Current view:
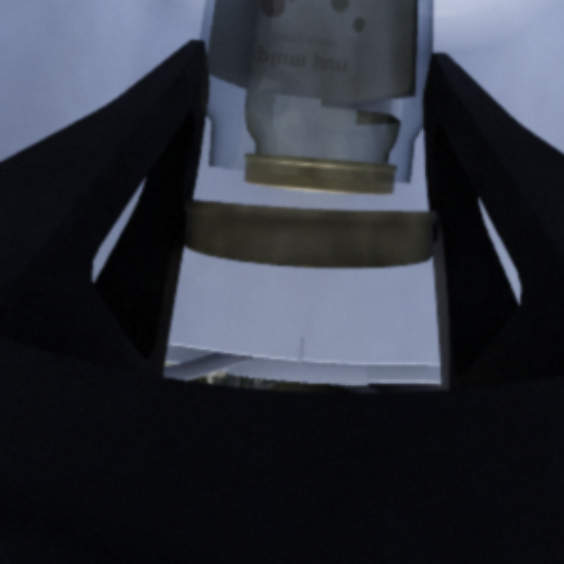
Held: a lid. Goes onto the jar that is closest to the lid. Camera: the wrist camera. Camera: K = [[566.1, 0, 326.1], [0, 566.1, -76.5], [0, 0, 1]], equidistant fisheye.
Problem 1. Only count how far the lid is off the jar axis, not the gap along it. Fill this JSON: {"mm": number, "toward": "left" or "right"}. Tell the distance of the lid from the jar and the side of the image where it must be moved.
{"mm": 0.7, "toward": "left"}
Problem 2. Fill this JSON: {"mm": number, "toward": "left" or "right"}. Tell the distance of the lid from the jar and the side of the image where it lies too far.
{"mm": 0.7, "toward": "right"}
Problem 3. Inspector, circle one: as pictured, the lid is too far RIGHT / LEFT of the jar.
Right
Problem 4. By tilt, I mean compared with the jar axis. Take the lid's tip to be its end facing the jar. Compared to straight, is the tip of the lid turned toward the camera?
No
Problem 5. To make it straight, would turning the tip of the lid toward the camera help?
Yes
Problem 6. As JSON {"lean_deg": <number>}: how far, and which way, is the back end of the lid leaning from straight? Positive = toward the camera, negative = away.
{"lean_deg": 3.8}
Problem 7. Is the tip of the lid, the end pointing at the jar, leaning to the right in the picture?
No
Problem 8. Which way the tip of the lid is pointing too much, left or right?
It points too much to the left.
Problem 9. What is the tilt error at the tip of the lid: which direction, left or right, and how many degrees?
Left, 2.0°
